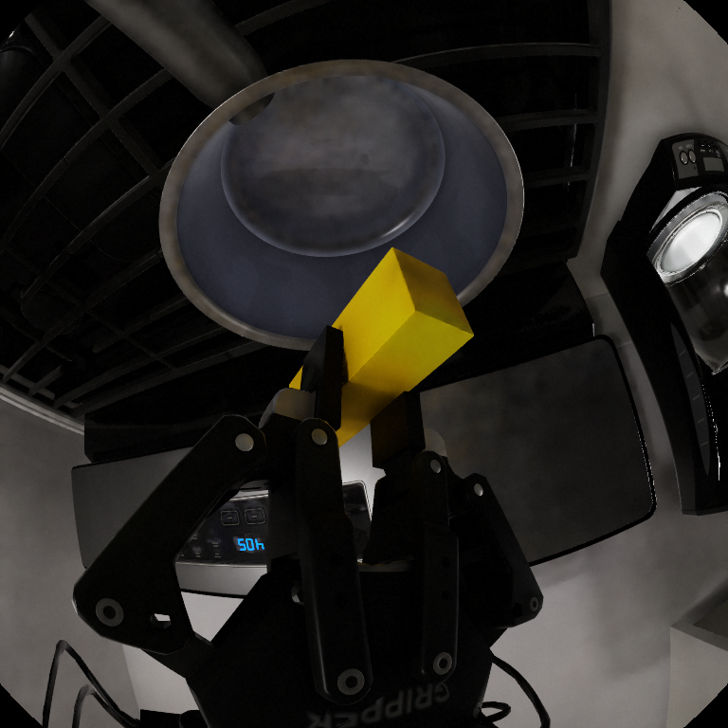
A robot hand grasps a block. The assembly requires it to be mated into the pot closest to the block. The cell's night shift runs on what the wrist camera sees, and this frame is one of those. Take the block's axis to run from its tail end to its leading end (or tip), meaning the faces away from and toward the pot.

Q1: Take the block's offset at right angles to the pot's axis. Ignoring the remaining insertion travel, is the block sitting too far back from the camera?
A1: Yes.

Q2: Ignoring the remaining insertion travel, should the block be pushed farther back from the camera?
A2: No.

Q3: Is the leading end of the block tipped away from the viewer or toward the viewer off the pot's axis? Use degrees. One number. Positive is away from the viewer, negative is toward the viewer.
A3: 7

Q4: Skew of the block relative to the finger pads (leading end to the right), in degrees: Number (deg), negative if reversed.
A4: -9
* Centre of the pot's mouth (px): (348, 250)
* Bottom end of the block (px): (355, 336)
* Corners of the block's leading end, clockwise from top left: (392, 246), (445, 273), (333, 393), (288, 384)
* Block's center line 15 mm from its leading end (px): (361, 367)
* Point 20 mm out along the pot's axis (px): (354, 285)
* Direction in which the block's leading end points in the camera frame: [-0.14, -0.80, 0.58]
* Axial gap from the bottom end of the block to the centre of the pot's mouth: 0.0335 m
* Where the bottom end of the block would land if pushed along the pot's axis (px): (345, 275)
